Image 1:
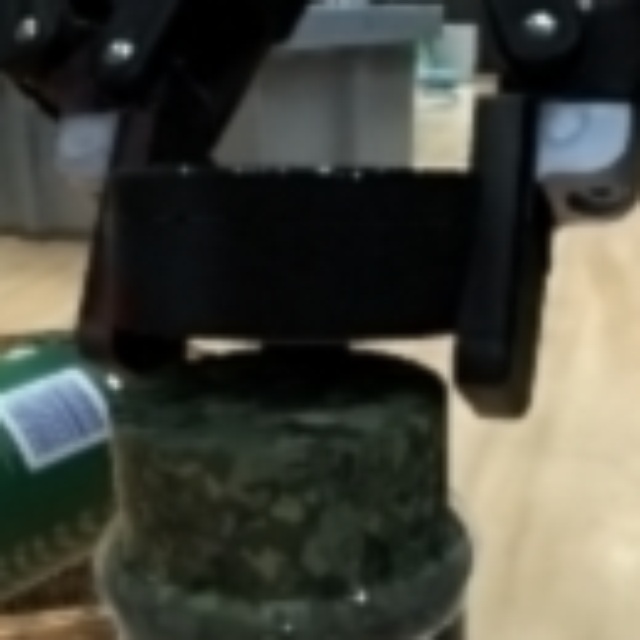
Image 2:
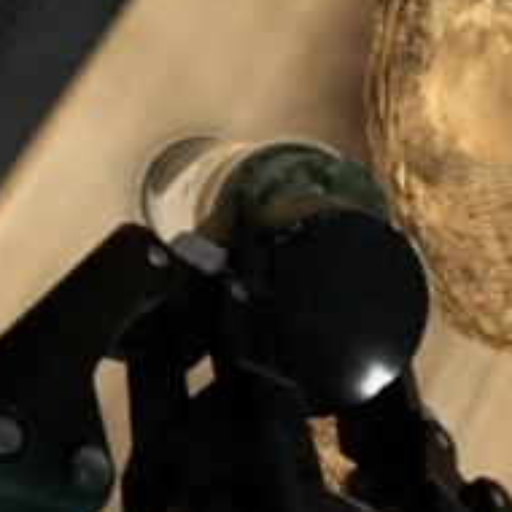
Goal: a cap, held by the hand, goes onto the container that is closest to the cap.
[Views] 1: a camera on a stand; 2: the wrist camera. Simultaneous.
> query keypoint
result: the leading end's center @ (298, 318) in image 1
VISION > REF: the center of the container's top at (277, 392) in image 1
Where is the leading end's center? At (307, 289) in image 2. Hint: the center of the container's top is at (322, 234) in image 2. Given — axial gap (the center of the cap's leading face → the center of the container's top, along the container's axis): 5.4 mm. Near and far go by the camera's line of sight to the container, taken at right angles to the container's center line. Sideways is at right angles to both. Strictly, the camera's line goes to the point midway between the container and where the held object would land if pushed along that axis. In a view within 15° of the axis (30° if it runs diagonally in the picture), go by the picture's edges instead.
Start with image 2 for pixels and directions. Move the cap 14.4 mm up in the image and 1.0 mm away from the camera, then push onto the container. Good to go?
Not yet. Swing the cap's rear end 9° up in the image and 2° away from the camera, pivoting on its leading end. Then make that move, and guide it straight on.
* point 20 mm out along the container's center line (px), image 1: (267, 229)
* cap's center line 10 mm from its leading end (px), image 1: (299, 242)
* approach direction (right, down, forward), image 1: [0.04, 0.93, 0.36]
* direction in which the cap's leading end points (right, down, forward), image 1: [-0.01, 0.98, 0.22]
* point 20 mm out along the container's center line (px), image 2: (358, 245)
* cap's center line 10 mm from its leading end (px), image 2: (320, 303)
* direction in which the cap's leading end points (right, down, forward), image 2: [-0.38, -0.17, 0.91]
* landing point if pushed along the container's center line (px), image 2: (298, 285)
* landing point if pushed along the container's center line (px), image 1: (300, 357)
